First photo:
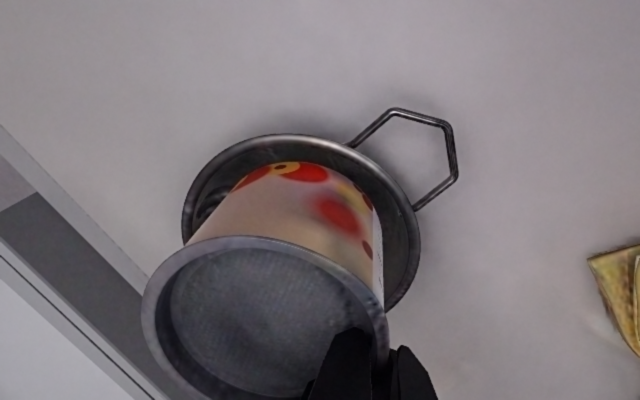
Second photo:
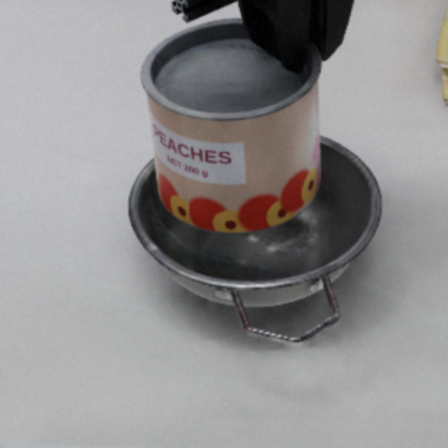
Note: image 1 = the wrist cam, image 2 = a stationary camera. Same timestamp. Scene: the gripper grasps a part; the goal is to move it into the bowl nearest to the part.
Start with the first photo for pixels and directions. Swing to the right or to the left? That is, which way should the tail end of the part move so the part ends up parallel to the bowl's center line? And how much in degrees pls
1° right

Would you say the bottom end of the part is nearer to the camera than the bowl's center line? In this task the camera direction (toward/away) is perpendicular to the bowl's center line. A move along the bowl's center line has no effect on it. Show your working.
The first photo: leading end at (300, 237), bowl at (296, 249)
The second photo: leading end at (238, 182), bowl at (254, 200)
Let g be the gap along the axis, d the offset away from the first photo's camera, and s the offset to the right in the first photo
s ≈ -0.3 mm
In the first photo it looks -5.0 mm out along the axis: 0.61 g + 0.79 d = -5.0
In the second photo it looks 7.2 mm out along the axis: 0.76 g - 0.51 d + 0.42 s = 7.2
Solving: g = 3.6 mm, d = -9.1 mm
Answer: Yes

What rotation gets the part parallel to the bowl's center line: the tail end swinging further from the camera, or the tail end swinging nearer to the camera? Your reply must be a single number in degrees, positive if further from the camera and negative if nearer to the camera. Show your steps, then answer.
Leading end at (300, 237)
50 mm back along its center line: (268, 330)
If it were straight, that would be at (268, 336)
The difference has a component of 5.8 px nearer to the camera
At about 2.48 px/mm, that's 5.8 / 2.48 = 2.3 mm
Its tail end leans asin(2.3 / 50) = 3° that way, so its leading end points further from the camera
Answer: 3
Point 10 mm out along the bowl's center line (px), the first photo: (292, 264)
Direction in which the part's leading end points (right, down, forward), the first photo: [0.13, -0.43, 0.89]
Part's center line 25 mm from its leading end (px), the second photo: (235, 131)
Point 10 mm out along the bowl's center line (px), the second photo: (253, 181)
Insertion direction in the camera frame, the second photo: [0.09, 0.74, 0.67]
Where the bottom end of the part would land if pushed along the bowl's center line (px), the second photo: (238, 189)
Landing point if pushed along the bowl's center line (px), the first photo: (301, 232)
